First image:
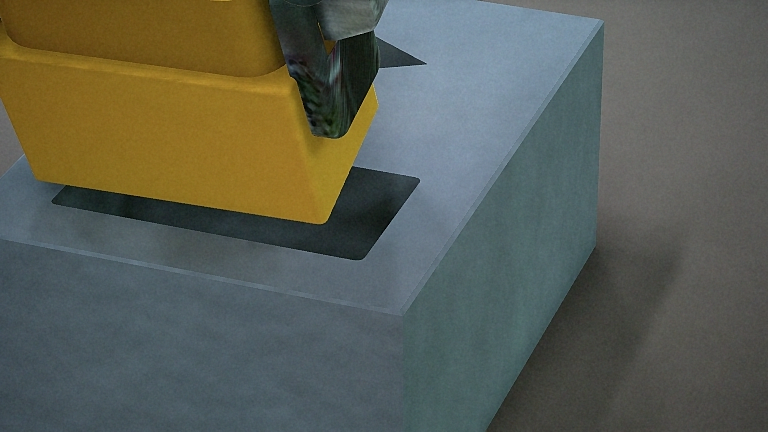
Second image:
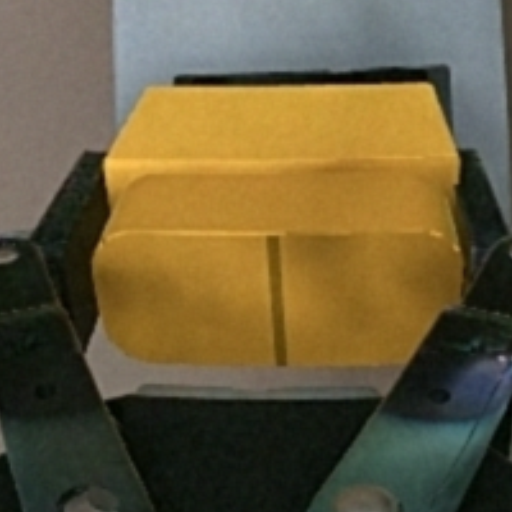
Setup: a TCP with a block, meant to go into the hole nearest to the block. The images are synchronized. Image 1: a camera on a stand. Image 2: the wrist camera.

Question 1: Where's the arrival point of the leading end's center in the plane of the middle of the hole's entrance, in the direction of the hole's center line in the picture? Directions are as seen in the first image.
x=208, y=188
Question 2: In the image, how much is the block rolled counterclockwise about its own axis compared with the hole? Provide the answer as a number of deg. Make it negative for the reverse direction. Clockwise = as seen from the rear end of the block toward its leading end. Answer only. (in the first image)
-1
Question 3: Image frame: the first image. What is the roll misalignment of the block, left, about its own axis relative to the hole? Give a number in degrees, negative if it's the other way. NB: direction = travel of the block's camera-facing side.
1
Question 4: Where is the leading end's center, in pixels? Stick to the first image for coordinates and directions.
x=206, y=142
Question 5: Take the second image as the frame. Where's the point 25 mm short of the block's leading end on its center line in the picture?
x=285, y=207
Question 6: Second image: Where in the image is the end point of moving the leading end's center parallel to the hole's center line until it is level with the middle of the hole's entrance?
x=291, y=149
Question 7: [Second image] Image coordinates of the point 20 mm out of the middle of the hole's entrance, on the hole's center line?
x=317, y=148
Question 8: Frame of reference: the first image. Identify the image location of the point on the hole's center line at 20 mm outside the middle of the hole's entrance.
x=233, y=100
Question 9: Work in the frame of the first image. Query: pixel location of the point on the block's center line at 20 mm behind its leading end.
x=182, y=71
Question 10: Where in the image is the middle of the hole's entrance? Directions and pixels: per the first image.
x=237, y=190
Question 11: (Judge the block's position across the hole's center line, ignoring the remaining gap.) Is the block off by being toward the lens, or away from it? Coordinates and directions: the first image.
Away from the lens, 1.2 mm.
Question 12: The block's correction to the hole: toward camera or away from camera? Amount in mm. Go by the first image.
Toward camera, 1.2 mm.
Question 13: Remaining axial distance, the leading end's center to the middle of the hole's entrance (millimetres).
10.4 mm
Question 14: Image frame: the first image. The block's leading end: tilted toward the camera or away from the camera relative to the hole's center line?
away
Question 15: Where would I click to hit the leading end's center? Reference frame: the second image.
x=290, y=152
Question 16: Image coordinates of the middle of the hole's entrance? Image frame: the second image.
x=314, y=143
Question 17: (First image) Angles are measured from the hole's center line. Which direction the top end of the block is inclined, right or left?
It is inclined to the left.
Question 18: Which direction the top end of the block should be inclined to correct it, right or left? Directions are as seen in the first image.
It should be inclined to the right.
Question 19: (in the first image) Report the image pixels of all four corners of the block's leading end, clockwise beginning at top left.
x=95, y=63, x=380, y=103, x=325, y=226, x=32, y=180
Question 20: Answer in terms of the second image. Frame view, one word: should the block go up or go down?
up
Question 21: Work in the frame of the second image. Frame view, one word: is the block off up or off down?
down
